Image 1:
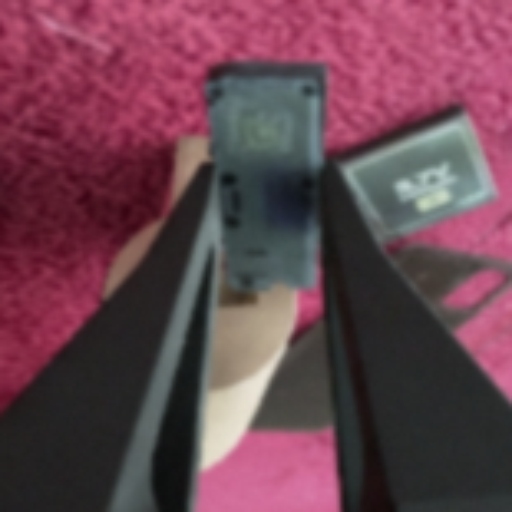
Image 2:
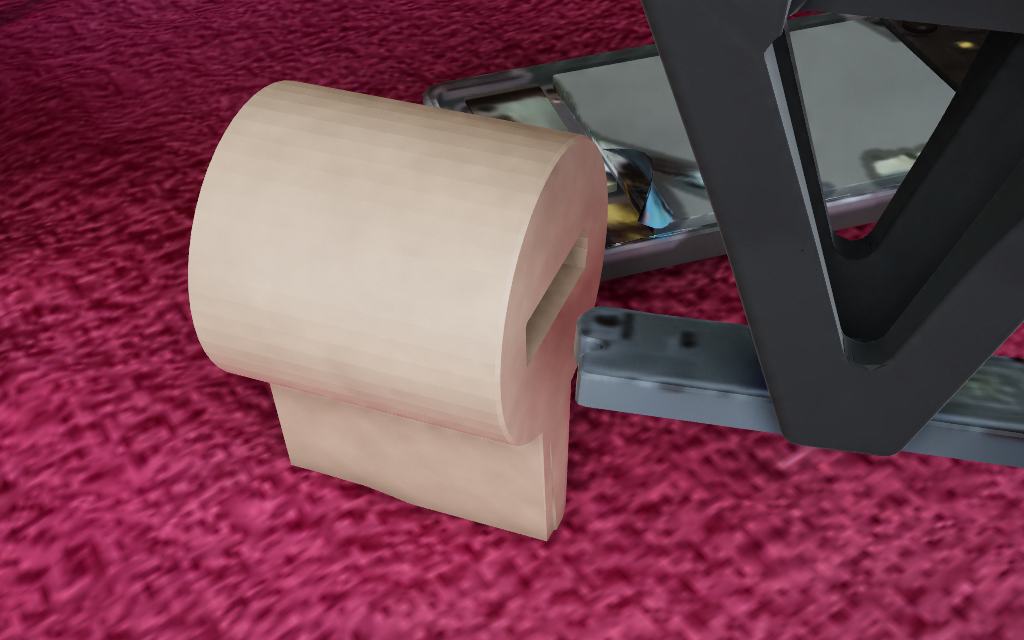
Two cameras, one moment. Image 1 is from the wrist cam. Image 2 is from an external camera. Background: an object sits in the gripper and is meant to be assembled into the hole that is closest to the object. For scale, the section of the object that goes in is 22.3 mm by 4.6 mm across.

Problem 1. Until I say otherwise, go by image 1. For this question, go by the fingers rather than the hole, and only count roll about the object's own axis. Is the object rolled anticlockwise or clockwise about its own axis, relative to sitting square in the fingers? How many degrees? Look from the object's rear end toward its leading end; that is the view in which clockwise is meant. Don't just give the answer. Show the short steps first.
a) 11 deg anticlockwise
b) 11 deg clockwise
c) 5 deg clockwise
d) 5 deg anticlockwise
Across its leading end, its midline runs from [233, 283] to [311, 285]
Square in the fingers, that would run from [232, 286] to [311, 282]
So it's rolled about 5° clockwise
Final answer: c

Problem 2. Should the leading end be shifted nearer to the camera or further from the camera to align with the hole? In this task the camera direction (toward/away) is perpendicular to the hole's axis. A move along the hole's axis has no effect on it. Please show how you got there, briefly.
Image 1: leading end at [272, 284], hole at [203, 292]
Image 2: leading end at [572, 350], hole at [558, 292]
Let g be the gap along the axis, d the offset away from image 1's camera, and s the offset to the right in image 1
s ≈ 14.6 mm
In image 1 it looks 5.3 mm out along the axis: 0.5 g + 0.86 d - 0.07 s = 5.3
In image 2 it looks 3.5 mm out along the axis: 0.96 g + 0.08 d - 0.26 s = 3.5
Solving: g = 7.3 mm, d = 3.1 mm
Final answer: nearer

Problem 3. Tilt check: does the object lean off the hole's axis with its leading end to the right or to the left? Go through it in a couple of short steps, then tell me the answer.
Leading end at [272, 284]
50 mm back along its center line: [266, 132]
If it were straight, that would be at [329, 143]
The difference has a component of 63.2 px to the left
At about 5.22 px/mm, that's 63.2 / 5.22 = 12.1 mm
Its rear end leans asin(12.1 / 50) = 14° that way, so its leading end points to the right
Final answer: right

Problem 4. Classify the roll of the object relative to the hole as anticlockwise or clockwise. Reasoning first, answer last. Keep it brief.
Across its leading end, its midline runs from [233, 283] to [311, 285]
Matched to the hole, that would run from [233, 291] to [311, 277]
So it's rolled about 14° clockwise
Final answer: clockwise
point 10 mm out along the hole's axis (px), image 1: [210, 269]
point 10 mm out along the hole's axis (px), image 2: [624, 307]
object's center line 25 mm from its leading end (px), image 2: [760, 374]
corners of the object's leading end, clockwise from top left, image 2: [579, 305], [576, 335], [564, 399], [567, 367]
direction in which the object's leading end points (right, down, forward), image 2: [-0.99, -0.13, 0.08]
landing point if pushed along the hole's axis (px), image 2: [520, 338]
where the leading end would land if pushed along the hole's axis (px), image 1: [265, 300]

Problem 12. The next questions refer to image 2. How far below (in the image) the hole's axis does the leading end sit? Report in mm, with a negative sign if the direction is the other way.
+7.4

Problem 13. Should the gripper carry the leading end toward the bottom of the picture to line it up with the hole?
no

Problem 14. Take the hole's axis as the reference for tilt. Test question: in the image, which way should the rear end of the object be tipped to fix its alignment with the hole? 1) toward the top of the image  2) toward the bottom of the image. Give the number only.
2

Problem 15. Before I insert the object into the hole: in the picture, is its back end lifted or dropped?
Lifted

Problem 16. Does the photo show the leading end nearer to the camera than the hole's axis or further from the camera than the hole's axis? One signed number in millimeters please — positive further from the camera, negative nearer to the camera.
-13.0

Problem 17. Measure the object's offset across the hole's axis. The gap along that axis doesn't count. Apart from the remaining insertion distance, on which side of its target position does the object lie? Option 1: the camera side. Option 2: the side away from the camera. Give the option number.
1
